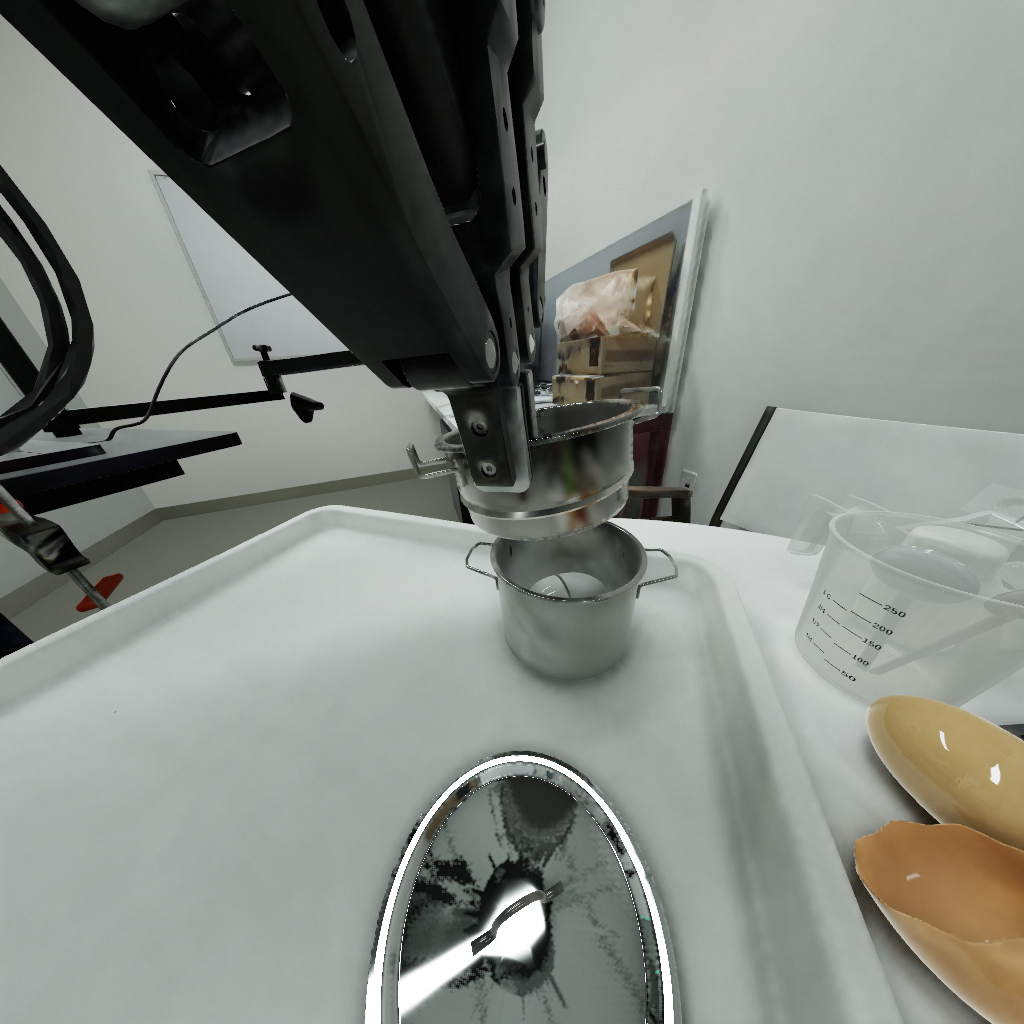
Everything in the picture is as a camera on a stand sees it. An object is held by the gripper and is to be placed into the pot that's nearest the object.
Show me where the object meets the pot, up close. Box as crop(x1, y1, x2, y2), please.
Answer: crop(280, 360, 680, 760)
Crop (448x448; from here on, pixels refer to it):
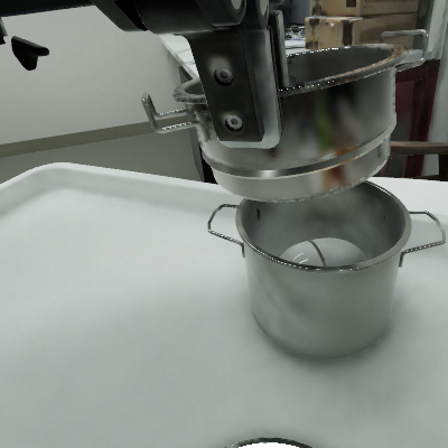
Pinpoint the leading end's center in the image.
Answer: (299, 161)
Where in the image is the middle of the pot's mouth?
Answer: (319, 210)
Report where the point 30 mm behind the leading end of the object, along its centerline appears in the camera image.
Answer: (289, 101)
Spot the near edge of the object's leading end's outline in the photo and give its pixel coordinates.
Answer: (295, 204)
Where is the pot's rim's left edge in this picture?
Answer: (242, 208)
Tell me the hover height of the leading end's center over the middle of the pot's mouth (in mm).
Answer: 38 mm
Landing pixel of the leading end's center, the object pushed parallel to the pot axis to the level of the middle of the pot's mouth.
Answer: (300, 224)
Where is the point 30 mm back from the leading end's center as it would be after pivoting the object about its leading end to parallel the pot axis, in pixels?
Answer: (298, 100)
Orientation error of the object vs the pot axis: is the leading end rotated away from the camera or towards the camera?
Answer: towards
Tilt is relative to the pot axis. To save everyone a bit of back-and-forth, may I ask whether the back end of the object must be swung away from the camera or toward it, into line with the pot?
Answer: Toward
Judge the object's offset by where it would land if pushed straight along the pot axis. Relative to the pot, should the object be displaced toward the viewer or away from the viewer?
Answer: Away from the viewer
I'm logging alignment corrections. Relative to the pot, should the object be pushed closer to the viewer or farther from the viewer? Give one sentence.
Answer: It should be pushed farther from the viewer.
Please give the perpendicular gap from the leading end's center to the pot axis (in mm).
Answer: 18 mm
